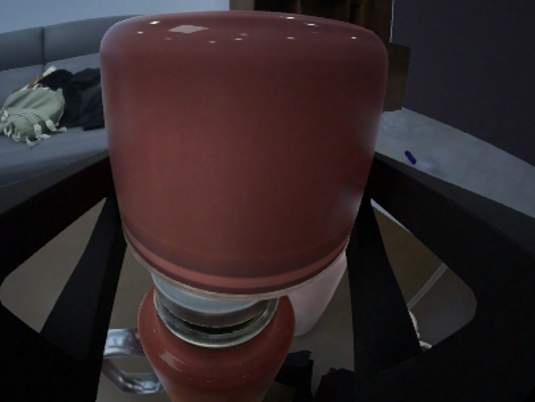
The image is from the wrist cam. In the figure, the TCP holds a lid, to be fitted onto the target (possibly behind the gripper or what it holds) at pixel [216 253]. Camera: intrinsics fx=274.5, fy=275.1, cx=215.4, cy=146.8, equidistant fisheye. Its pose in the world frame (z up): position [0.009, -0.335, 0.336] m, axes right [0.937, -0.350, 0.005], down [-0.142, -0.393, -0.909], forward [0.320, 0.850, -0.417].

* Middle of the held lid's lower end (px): (237, 205)
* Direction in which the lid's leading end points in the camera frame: [-0.01, 0.91, 0.42]

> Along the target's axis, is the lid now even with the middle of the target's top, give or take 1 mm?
No
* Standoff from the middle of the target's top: 31.5 mm
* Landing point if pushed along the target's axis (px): (232, 276)
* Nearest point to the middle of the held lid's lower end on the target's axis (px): (216, 183)

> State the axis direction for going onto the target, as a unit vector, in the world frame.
[0.00, 0.00, -1.00]

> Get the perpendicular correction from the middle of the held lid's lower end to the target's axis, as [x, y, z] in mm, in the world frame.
[-1.4, 12.7, 0.0]

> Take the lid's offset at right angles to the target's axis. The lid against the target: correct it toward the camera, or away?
away

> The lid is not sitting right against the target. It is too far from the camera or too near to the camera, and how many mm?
Too near to the camera, by 11.1 mm.

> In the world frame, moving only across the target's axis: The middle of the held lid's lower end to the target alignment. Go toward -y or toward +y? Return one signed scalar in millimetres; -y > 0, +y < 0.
-12.7

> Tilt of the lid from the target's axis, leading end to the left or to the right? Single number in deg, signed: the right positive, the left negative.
0
